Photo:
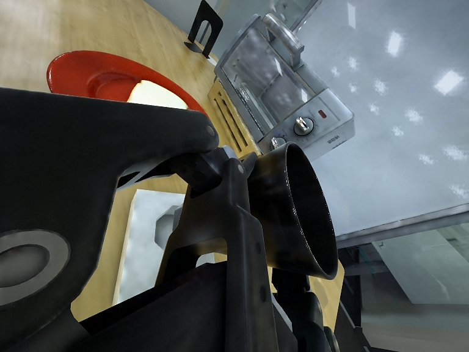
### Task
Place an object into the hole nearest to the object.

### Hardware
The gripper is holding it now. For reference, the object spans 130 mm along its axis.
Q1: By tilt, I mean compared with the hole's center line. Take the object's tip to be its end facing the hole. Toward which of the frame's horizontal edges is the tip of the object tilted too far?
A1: Toward the top edge

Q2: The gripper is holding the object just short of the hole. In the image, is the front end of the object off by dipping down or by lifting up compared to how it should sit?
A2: up

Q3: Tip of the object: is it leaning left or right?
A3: Left.

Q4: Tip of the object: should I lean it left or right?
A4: Right.

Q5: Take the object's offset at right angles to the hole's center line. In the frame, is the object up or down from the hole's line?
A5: It's up from the line in the frame.

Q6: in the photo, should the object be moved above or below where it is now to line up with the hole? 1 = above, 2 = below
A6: 2

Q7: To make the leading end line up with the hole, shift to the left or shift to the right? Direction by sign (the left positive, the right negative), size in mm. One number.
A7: 7.2

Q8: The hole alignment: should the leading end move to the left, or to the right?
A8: Left

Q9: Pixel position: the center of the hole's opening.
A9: (182,228)

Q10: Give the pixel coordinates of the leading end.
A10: (193,221)

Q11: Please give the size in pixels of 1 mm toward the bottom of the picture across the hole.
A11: 0.9

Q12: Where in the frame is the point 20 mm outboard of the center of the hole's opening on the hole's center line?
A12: (189,223)

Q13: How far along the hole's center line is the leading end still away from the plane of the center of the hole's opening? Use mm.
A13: 13.8 mm

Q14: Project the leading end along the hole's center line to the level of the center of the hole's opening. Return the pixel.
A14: (188,224)
